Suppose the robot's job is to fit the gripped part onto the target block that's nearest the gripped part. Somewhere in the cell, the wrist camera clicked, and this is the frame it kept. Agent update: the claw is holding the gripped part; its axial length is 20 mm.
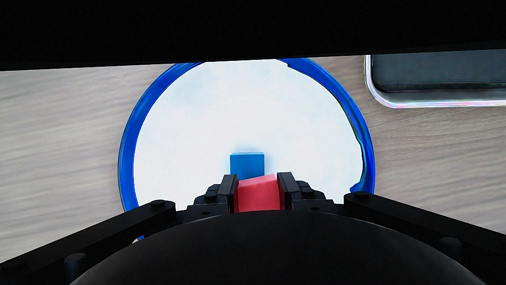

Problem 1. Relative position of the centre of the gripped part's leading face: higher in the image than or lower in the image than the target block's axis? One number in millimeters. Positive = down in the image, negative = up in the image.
10.0

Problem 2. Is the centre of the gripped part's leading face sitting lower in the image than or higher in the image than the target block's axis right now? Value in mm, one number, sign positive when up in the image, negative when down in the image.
-10.0

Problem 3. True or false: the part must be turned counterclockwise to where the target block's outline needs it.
False

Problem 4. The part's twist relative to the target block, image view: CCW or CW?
CCW

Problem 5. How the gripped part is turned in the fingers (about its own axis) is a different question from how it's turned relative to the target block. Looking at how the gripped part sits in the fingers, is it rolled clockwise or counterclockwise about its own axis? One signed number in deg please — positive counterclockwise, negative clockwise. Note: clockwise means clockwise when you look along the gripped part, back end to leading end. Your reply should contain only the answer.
9.3
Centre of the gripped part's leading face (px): [259, 195]
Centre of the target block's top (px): [247, 171]
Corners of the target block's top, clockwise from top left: [229, 154], [264, 153], [265, 188], [230, 189]
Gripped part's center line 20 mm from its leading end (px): [259, 204]
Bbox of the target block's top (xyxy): [229, 153, 265, 189]
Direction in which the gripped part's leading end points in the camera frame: [0.01, -0.06, 1.00]
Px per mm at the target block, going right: 1.7
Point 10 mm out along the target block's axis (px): [246, 173]

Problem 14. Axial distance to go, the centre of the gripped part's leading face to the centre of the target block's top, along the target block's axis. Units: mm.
Unclear from nearly end-on: about 3 to 25 mm. A look from the side would settle it.
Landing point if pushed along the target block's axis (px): [259, 188]
